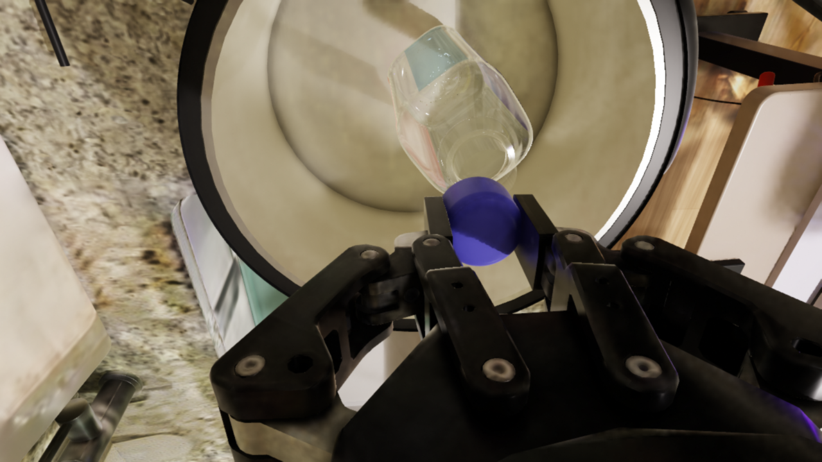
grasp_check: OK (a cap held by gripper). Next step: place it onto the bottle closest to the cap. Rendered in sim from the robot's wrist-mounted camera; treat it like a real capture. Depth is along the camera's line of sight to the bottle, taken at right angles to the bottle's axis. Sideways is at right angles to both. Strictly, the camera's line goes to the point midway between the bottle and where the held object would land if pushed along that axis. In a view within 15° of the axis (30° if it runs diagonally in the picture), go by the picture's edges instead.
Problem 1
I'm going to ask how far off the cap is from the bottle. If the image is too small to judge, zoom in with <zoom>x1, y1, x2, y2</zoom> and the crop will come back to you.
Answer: <zoom>380, 110, 560, 290</zoom>
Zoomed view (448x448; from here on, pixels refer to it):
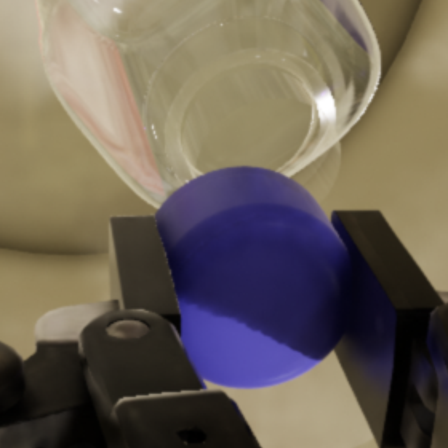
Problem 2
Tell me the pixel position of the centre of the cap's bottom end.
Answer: (235, 256)
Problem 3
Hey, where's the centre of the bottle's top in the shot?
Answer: (268, 166)
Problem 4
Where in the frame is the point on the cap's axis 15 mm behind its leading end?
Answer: (253, 295)
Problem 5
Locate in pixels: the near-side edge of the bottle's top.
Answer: (241, 106)
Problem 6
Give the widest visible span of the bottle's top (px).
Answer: 150
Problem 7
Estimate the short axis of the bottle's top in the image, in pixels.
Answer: 126
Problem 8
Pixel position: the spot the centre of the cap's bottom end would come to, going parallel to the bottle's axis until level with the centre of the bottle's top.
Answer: (216, 208)
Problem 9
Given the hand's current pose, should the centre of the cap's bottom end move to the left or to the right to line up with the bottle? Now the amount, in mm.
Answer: 11.1 mm right
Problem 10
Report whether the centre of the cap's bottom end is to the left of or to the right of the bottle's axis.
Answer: left
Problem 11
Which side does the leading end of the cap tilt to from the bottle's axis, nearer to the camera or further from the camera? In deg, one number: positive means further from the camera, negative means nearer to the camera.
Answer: +8.4
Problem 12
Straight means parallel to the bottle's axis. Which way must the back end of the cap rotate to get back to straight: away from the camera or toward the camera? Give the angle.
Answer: Away from the camera, 8.4°
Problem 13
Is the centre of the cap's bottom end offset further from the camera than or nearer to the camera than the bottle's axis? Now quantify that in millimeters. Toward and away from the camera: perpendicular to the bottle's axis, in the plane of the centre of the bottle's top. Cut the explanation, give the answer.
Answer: 3.2 mm further
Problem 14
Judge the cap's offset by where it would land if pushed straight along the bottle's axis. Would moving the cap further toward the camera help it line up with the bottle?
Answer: Yes
